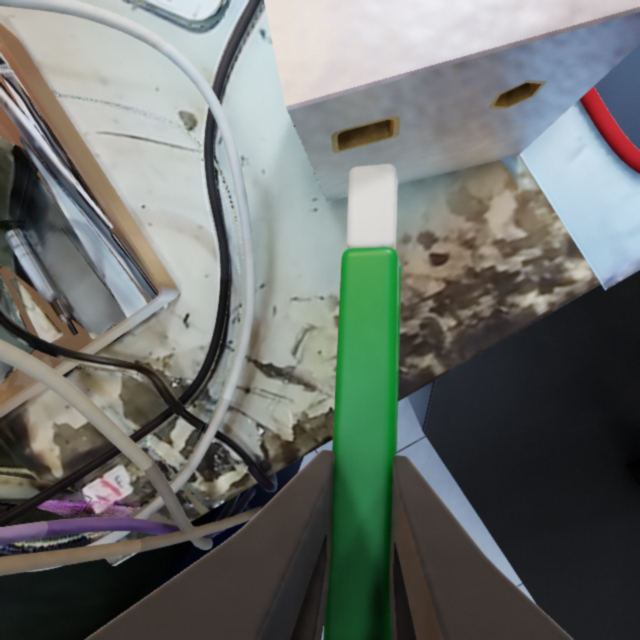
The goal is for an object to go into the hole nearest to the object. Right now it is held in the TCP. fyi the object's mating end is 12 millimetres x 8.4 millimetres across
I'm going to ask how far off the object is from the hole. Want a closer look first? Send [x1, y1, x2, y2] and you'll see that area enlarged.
[150, 0, 520, 370]
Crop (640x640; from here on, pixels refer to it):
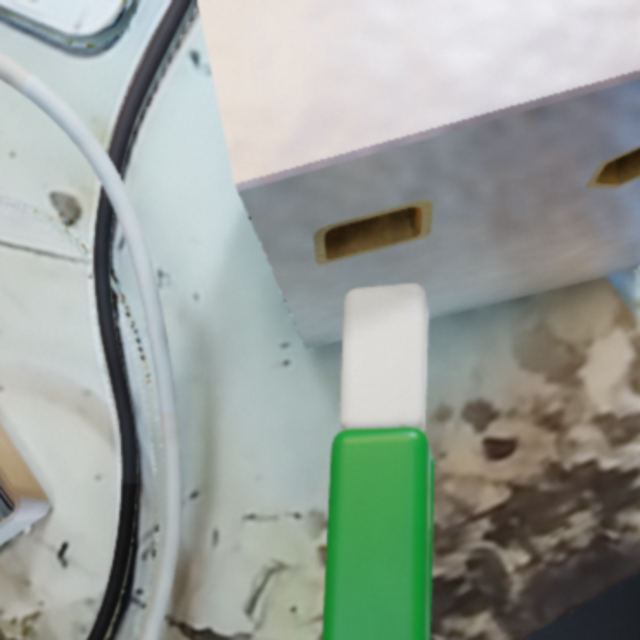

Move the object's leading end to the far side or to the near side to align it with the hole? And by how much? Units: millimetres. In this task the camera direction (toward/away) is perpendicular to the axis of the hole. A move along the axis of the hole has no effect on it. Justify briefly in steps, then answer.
Leading end at [387, 295], hole at [372, 233]
Gap along the axis ≈ 9.7 mm
Pushed straight in, it lands at [371, 215]
Its miss has a component of 18.2 px to the near side
Scale that way ≈ 3.44 px/mm
Offset = 18.2 / 3.44 = 5.3 mm
So: Far side, 5.3 mm

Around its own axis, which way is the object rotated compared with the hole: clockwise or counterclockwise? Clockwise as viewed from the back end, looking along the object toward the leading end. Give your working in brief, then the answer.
Across its leading end, its midline runs from [348, 299] to [427, 292]
Matched to the hole, that would run from [347, 296] to [427, 294]
So it's rolled about 8° counterclockwise
So: Counterclockwise

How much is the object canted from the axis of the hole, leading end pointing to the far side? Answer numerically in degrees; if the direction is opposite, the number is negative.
9

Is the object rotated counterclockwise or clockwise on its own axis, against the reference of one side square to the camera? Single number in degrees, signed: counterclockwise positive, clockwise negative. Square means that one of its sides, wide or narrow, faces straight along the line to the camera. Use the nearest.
9

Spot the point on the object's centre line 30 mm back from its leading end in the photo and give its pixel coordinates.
[379, 542]

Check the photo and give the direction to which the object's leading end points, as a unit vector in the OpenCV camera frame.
[0.04, -1.00, 0.06]

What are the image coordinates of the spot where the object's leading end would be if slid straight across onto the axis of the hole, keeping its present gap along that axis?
[387, 309]

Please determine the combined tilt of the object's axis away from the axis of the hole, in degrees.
15°
